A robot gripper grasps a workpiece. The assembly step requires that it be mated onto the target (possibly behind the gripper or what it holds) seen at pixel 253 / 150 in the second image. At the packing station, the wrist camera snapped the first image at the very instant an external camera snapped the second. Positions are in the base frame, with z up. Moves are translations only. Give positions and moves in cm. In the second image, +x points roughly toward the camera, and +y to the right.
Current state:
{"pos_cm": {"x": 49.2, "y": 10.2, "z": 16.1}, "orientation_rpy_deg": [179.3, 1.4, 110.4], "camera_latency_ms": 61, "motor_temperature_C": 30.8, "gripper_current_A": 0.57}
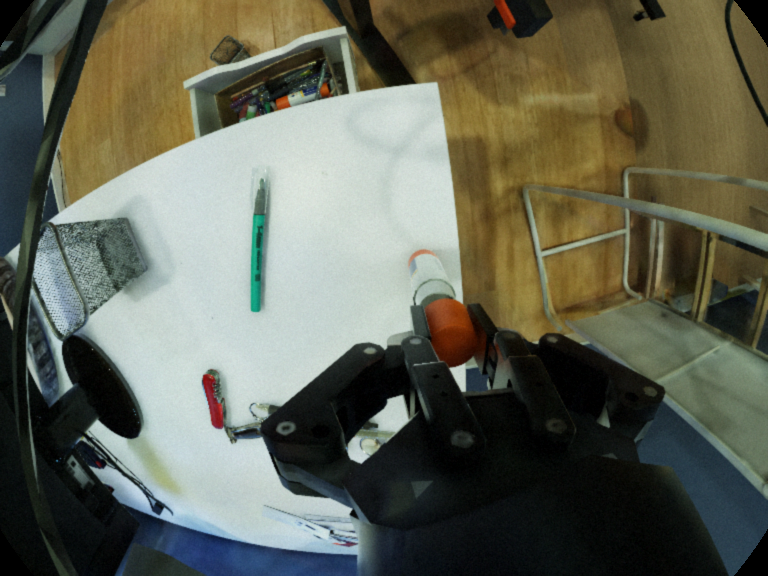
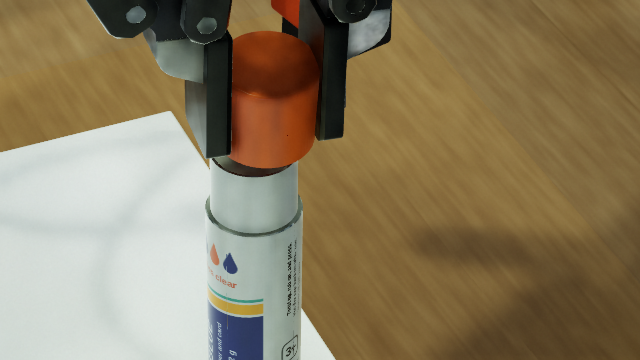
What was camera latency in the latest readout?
61 ms
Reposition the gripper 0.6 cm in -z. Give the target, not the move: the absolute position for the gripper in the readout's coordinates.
{"x": 49.2, "y": 10.2, "z": 15.5}
